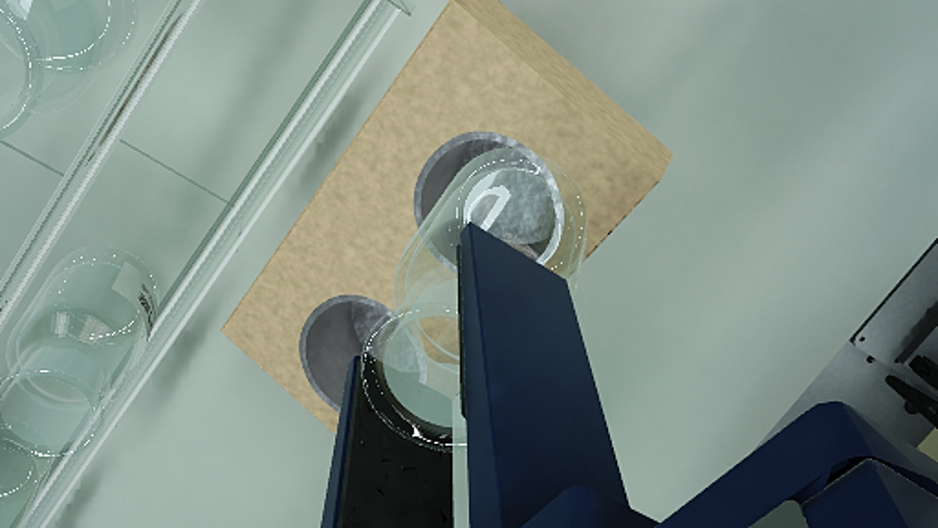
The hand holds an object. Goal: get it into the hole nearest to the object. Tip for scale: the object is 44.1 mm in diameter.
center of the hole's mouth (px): [486, 210]
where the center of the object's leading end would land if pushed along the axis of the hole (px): [526, 205]
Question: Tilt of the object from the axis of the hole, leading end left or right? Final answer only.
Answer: left
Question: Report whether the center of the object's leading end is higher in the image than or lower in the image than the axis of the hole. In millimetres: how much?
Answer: higher, 3 mm
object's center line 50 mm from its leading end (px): [480, 293]
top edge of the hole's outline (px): [486, 139]
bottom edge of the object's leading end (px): [515, 282]
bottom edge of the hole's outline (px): [485, 277]
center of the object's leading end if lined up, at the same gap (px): [472, 221]
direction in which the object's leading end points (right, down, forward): [0.22, -0.43, 0.88]
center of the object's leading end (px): [515, 216]
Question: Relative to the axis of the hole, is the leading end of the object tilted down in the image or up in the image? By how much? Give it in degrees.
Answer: up, 7°
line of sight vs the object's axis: 24°
